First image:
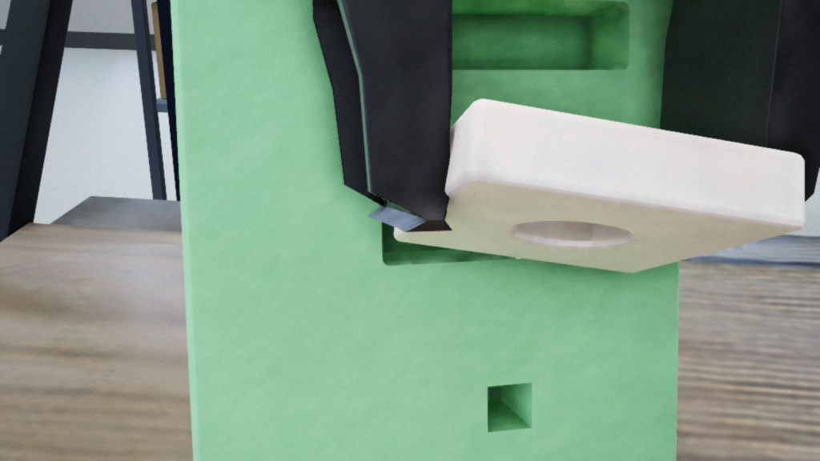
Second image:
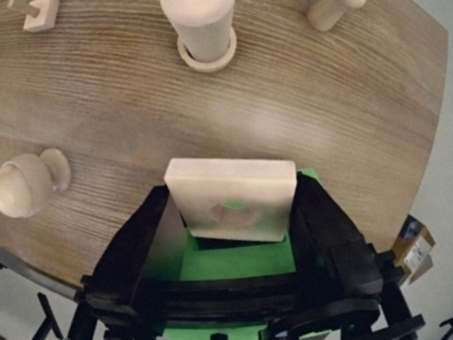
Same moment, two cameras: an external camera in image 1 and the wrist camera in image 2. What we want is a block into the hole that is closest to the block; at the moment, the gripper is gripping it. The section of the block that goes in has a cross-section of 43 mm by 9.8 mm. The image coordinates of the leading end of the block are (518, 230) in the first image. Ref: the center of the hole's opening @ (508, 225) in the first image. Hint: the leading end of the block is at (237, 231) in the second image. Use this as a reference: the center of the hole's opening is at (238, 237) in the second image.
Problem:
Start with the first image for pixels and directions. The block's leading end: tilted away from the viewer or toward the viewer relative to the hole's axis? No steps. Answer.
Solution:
Away
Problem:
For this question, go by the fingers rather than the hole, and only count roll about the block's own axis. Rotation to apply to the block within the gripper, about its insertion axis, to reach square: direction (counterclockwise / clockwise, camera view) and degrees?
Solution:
counterclockwise, 9.6°
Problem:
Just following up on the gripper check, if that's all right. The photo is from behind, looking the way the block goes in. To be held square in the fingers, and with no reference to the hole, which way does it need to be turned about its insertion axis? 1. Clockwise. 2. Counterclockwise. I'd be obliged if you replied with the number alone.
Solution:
2
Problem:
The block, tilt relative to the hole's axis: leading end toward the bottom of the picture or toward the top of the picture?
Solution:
Down
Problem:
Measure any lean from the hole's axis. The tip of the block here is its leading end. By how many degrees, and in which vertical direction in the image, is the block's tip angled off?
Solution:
15.2° down
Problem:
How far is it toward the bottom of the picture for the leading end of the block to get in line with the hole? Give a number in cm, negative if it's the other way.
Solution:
0.0
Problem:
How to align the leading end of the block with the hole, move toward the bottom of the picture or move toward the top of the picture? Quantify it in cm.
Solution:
0.0 cm
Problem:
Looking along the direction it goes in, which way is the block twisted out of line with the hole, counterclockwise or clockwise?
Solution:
It's twisted 10.4° clockwise out of line.
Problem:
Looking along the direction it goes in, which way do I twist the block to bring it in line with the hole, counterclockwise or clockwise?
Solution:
Twist it 10.4° counterclockwise.
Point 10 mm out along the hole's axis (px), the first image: (530, 231)
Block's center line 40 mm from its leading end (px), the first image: (633, 173)
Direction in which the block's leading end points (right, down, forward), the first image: [-0.22, 0.17, 0.96]
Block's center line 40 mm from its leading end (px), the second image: (228, 177)
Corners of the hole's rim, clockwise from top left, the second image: (193, 232), (281, 223), (286, 241), (191, 251)
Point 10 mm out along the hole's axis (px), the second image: (236, 223)
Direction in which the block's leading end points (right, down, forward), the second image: [0.11, 0.66, 0.74]
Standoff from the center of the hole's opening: 0.4 cm
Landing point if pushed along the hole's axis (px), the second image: (238, 237)
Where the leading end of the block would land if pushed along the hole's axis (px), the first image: (508, 227)
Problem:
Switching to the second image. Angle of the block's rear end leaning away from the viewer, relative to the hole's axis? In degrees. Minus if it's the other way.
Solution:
-15.7
